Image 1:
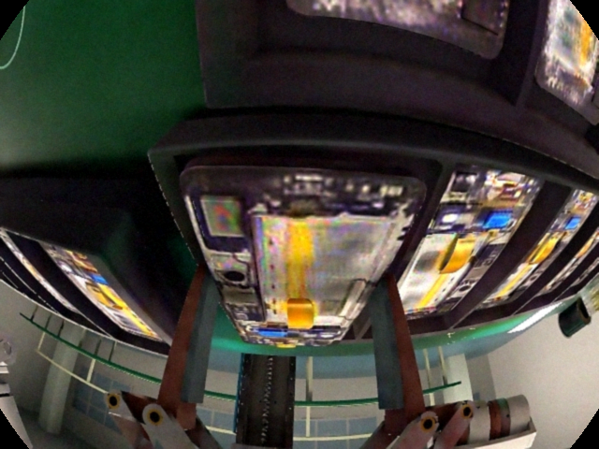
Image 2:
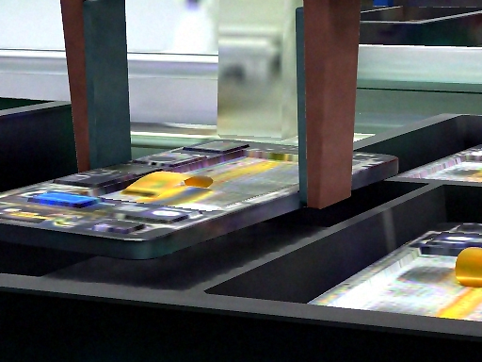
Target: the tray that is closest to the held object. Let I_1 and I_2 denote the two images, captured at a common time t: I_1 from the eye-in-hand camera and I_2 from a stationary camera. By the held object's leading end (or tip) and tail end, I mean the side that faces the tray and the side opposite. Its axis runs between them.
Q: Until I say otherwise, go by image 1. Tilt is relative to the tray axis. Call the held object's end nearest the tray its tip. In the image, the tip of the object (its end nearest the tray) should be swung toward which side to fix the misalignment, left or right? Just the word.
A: right

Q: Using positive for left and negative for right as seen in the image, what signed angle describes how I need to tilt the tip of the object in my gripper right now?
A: -1.6°

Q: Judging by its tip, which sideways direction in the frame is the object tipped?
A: Left

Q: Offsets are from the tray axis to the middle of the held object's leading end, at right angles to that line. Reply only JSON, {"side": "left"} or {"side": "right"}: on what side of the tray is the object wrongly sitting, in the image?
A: {"side": "left"}

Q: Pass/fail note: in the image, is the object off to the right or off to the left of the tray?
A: Off to the left

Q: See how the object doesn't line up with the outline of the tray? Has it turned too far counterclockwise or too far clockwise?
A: clockwise

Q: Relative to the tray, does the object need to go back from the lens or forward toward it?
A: Back from the lens, 7 mm.

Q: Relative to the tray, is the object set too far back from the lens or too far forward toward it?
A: Too far forward toward the lens, 7 mm.

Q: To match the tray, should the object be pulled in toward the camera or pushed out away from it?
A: Pushed out
